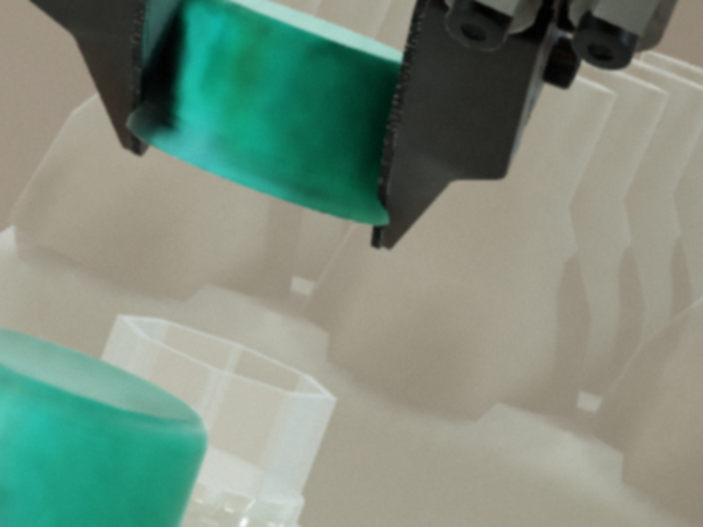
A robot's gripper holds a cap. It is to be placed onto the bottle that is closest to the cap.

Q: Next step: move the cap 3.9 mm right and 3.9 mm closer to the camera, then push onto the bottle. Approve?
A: Yes. It's already straight, so go ahead.
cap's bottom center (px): (257, 176)
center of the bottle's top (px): (227, 356)
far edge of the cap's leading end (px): (262, 164)
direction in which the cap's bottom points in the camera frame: [-0.34, 0.93, 0.13]
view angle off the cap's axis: 84°
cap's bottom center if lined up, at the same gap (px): (289, 193)
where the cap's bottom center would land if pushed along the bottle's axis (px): (195, 339)
